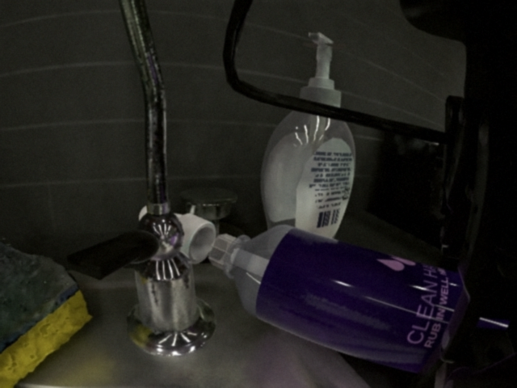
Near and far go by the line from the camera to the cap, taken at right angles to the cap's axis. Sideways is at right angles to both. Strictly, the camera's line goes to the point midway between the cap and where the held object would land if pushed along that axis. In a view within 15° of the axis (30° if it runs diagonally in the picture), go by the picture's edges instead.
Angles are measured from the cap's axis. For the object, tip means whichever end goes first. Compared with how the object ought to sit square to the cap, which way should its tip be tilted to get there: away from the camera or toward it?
Toward it
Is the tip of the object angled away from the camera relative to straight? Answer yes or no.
yes
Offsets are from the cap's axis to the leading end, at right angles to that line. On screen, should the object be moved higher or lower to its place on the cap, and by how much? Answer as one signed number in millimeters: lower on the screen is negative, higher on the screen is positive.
-1.1 mm
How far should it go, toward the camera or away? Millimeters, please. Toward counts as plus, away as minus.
+2.8 mm
